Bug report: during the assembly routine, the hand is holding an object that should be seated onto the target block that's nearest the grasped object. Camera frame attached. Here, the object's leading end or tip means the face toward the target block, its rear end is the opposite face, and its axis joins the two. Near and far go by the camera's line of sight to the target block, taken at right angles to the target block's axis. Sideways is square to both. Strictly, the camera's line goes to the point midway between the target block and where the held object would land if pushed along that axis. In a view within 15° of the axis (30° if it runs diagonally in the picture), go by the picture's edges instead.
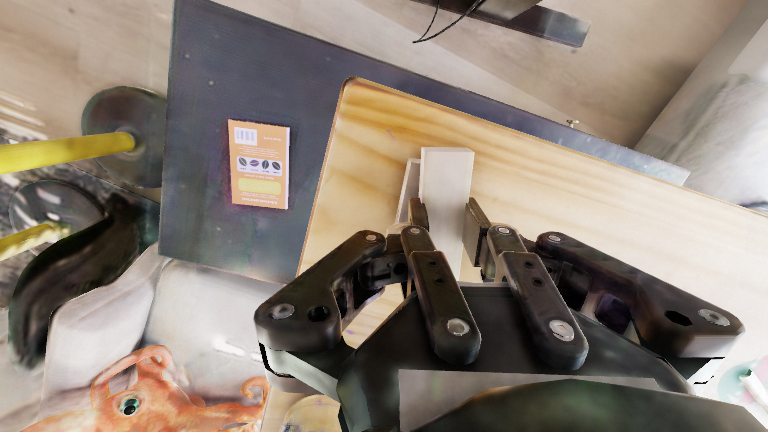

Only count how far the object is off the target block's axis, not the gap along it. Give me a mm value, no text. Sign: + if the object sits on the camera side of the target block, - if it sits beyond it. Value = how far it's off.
4
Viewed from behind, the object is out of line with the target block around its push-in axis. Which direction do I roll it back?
Clockwise
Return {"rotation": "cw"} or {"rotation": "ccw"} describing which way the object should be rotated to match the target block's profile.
{"rotation": "cw"}
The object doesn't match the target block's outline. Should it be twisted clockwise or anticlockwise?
clockwise
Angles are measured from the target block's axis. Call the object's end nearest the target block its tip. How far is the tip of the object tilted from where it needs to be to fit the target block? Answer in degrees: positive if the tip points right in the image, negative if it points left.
+2°
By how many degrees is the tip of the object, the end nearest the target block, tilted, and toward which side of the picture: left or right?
2° to the right
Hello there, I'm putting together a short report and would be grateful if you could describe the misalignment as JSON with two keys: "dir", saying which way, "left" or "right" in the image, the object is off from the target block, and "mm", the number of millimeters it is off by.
{"dir": "right", "mm": 14}
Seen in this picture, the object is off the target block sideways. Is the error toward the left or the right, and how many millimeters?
Toward the right, 14 mm
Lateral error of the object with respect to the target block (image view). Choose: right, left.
Right
